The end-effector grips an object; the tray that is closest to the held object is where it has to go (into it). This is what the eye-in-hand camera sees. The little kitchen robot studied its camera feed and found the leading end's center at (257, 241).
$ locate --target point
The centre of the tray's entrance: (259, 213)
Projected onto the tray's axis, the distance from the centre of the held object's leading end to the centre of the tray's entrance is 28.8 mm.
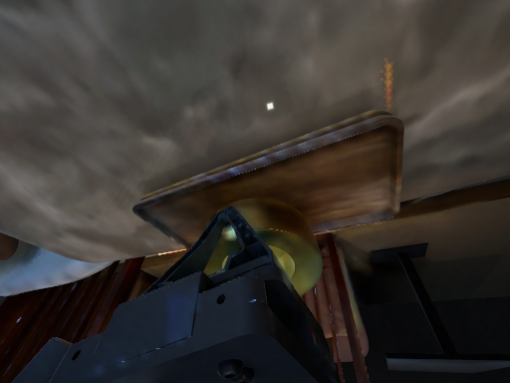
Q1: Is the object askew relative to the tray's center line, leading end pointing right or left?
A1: Left
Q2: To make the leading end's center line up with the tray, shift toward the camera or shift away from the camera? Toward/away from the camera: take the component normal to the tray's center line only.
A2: Toward
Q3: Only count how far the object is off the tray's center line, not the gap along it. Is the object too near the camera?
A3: No
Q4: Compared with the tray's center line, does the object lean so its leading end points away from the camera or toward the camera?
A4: Away
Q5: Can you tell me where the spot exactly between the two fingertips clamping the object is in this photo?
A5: (235, 226)
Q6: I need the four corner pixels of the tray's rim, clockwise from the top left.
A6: (132, 210), (398, 120), (395, 216), (197, 255)
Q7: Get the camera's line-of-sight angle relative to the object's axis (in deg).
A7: 48°
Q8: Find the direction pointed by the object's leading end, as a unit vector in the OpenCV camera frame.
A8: [-0.01, -0.55, 0.83]
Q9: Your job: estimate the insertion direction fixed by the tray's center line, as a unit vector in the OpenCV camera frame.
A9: [0.05, -0.73, 0.68]
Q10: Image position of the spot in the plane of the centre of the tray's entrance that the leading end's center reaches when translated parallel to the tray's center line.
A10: (258, 215)
